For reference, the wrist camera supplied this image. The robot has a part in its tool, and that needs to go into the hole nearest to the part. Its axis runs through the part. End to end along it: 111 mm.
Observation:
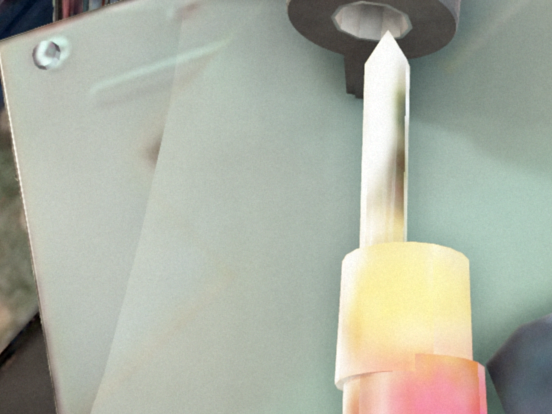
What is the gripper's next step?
Tilt the part's back end 4.2° left and 5.8° to the far side, pivoting on its leading end. Shift the part 2.2 mm left and 2.3 mm to the far side. Then push it straight in.
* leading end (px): (388, 29)
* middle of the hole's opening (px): (371, 22)
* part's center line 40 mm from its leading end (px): (382, 334)
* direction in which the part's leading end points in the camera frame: [0.02, -0.98, 0.22]
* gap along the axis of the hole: 1.9 mm
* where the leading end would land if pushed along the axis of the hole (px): (389, 15)
